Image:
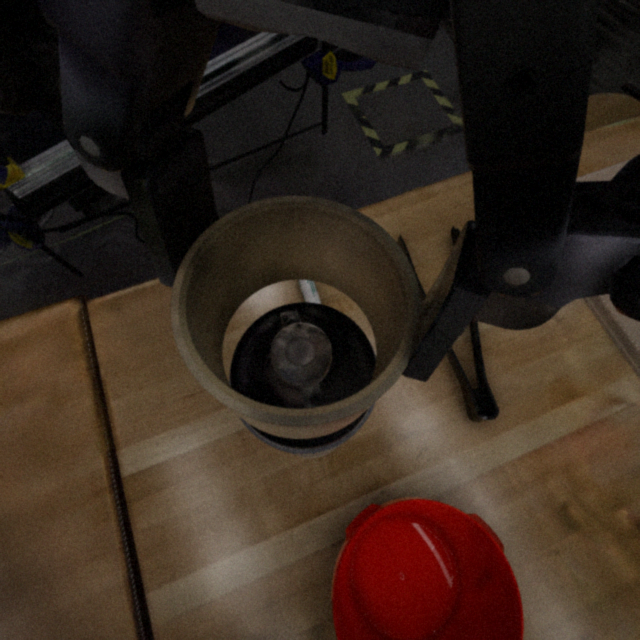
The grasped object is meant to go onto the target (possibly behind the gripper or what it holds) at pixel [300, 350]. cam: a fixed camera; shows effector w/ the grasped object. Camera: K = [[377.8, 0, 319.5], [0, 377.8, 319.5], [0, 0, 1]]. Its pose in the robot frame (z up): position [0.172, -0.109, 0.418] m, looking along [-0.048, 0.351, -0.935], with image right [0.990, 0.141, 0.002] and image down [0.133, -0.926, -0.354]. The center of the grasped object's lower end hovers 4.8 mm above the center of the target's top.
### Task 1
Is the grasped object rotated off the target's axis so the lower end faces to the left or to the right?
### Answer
left
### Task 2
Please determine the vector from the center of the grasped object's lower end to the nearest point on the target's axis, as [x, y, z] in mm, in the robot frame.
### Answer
[-0.1, 0.7, 0.0]
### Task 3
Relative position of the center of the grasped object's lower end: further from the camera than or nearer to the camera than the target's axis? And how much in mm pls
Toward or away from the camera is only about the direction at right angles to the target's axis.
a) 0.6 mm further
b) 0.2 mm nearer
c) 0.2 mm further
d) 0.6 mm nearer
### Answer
d
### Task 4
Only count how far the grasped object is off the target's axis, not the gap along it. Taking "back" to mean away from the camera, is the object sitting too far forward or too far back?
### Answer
too far forward
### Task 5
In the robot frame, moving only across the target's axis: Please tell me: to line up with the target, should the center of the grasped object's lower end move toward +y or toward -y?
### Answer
+y
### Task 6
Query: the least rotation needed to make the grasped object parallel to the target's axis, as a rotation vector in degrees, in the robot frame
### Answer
[0, -2, 0]
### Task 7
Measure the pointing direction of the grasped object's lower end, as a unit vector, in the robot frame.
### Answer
[-0.04, -0.01, -1.00]
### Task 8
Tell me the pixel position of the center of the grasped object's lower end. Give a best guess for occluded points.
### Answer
[300, 348]
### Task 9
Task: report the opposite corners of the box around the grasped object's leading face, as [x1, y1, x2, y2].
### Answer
[211, 271, 386, 438]
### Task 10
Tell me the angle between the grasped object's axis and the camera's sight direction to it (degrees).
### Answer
17 degrees
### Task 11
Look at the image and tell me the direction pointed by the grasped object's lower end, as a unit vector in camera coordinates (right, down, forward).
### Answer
[-0.04, 0.36, 0.93]
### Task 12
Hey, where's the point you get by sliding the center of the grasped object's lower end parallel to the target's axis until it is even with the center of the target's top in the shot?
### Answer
[300, 351]
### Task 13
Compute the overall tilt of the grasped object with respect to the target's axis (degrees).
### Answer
2 degrees
